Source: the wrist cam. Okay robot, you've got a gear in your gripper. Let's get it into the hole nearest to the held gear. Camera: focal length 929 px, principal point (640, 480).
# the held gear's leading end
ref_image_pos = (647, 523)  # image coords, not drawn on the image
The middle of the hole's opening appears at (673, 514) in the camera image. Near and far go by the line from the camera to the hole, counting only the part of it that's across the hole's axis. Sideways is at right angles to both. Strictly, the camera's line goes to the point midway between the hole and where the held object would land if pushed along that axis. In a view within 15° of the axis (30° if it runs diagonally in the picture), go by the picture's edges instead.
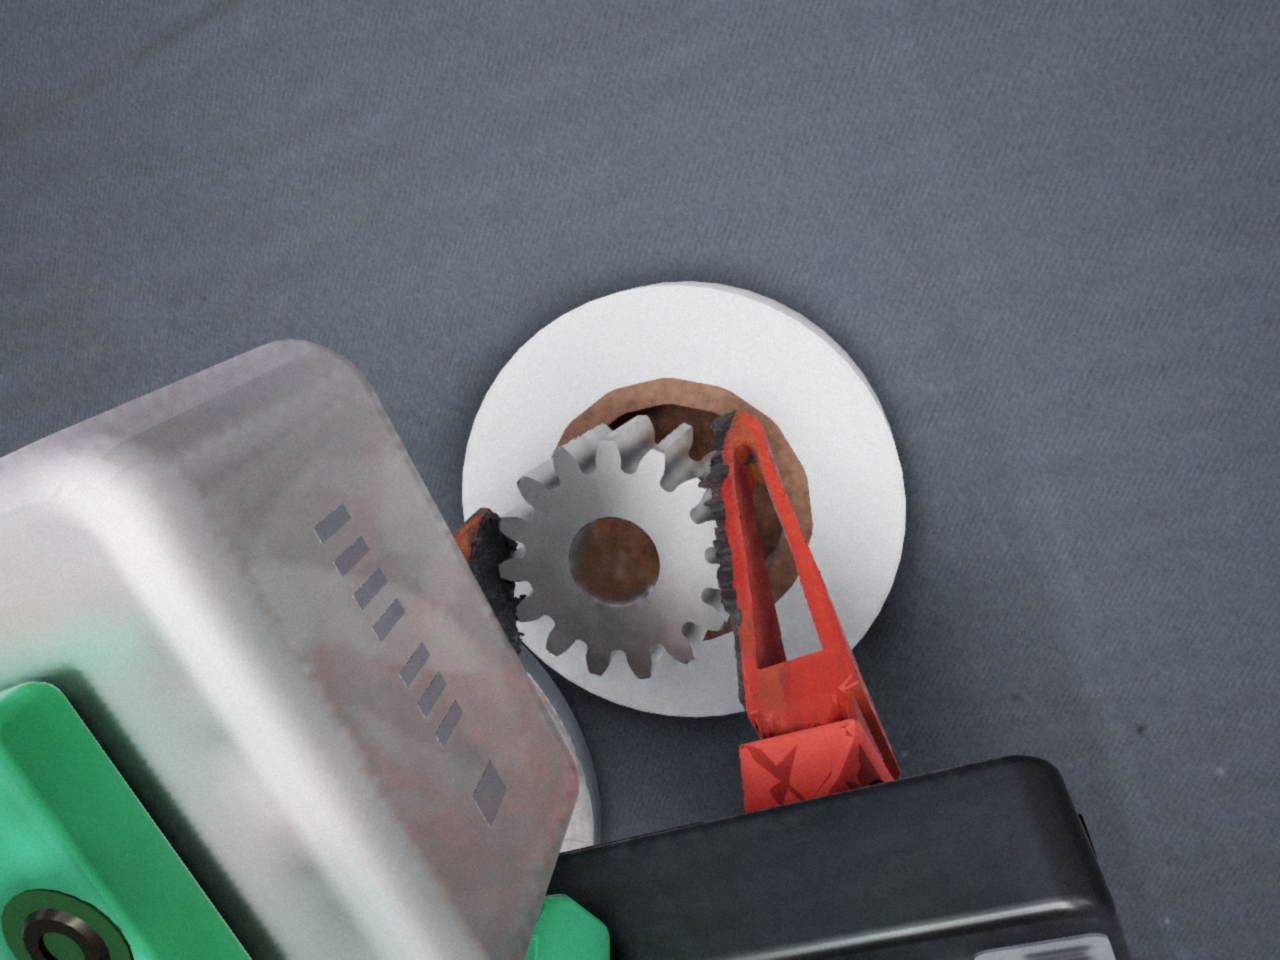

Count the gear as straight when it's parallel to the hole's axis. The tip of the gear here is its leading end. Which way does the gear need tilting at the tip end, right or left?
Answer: Left
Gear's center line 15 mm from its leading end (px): (628, 545)
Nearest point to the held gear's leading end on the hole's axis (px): (655, 545)
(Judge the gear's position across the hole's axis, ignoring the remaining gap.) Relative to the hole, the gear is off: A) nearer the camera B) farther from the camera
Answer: A
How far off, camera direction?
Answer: 3.1 mm too close to the camera.
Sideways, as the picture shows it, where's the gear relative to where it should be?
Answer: Too far left
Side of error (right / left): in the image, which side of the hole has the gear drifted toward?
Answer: Left
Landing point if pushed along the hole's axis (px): (666, 494)
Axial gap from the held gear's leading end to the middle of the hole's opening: 21.2 mm
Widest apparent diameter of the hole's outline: 223 px
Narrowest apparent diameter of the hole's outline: 209 px
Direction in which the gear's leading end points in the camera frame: [0.23, -0.22, 0.95]
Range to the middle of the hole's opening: 20.1 cm
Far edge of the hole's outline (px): (619, 601)
